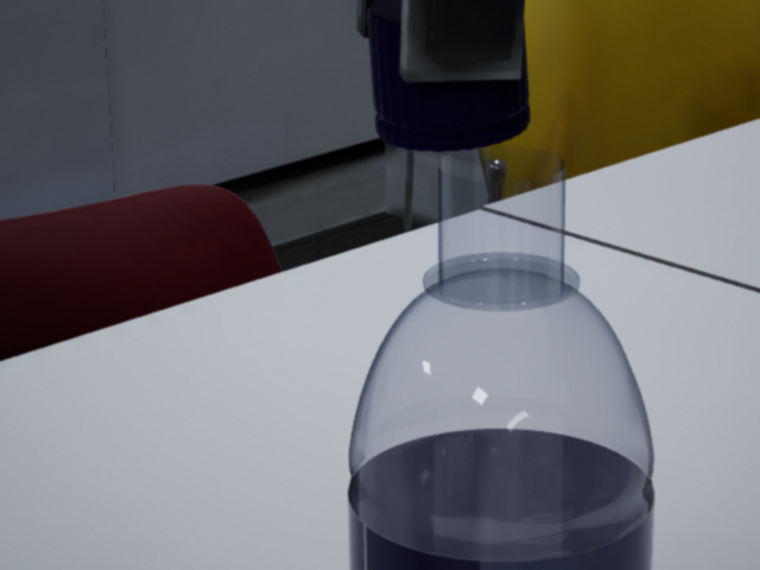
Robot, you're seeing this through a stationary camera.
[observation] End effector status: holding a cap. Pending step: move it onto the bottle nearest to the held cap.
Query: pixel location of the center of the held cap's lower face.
(453, 128)

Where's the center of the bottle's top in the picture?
(501, 277)

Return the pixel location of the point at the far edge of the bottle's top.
(500, 251)

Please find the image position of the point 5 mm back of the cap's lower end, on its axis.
(451, 103)

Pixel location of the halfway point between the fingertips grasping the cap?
(435, 55)

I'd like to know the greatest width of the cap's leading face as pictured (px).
155 px

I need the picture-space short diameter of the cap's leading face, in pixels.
48 px

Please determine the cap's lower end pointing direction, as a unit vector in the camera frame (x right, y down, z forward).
[0.08, 0.92, 0.38]

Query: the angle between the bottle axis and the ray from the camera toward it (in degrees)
70 degrees

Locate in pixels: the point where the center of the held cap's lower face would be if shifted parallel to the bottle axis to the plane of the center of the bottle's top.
(454, 276)

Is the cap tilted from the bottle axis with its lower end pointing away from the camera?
yes

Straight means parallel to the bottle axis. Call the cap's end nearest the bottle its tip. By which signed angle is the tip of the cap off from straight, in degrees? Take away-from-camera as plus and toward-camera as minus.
+3°

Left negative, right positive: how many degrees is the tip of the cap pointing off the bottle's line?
4°

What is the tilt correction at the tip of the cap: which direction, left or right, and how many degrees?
Left, 4°
